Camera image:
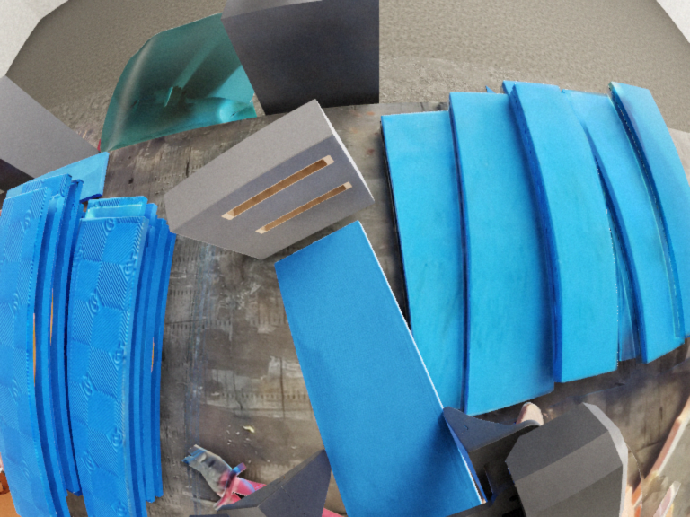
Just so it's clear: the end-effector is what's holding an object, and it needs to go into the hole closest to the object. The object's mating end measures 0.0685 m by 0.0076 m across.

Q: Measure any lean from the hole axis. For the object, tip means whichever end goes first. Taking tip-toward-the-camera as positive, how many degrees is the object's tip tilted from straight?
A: -10 degrees
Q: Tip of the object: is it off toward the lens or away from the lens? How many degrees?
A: Away from the lens, 10°
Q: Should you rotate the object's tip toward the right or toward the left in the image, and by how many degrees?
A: Toward the left, 3°
